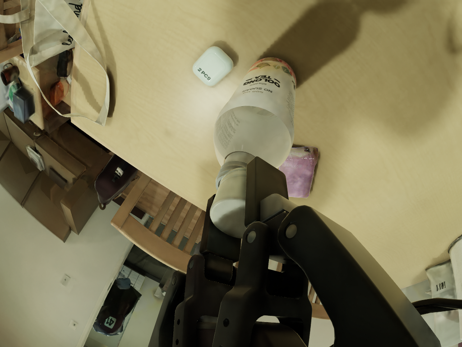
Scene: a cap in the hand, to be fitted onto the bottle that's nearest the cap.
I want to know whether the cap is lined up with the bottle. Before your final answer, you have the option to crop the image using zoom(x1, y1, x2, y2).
zoom(190, 130, 300, 240)
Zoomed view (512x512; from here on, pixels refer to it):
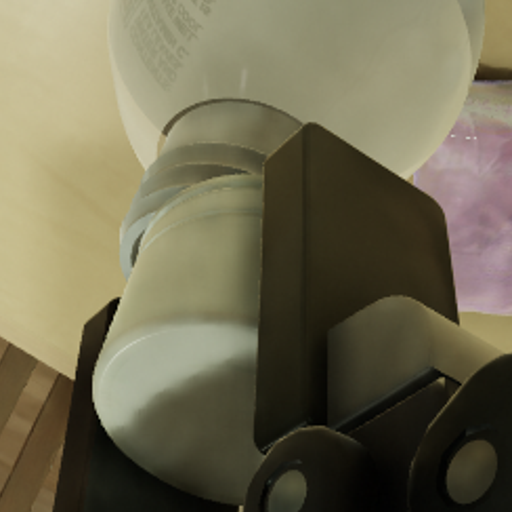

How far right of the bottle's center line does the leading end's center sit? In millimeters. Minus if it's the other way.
7.2

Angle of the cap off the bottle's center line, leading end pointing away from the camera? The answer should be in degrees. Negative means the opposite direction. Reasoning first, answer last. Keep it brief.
Leading end at (267, 279)
20 mm back along its center line: (235, 402)
If it were straight, that would be at (228, 412)
The difference has a component of 11.1 px closer to the camera
At about 5.05 px/mm, that's 11.1 / 5.05 = 2.2 mm
Its tail end leans asin(2.2 / 20) = 6° that way, so its leading end points farther from the camera
=> 6

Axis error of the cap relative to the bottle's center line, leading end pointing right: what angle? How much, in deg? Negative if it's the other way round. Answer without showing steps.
-1

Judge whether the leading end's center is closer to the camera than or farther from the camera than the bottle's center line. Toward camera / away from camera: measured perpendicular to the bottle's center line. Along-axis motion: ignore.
closer

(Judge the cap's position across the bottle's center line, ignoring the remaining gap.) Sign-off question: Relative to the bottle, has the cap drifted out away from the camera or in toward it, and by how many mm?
In toward the camera, 8.6 mm

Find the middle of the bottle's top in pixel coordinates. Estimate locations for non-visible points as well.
(209, 276)

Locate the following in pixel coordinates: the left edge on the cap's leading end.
(142, 240)

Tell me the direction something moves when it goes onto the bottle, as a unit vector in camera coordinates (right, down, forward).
[0.26, -0.68, 0.69]

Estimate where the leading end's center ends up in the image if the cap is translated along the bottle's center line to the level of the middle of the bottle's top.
(276, 251)

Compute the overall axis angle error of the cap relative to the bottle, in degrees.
6
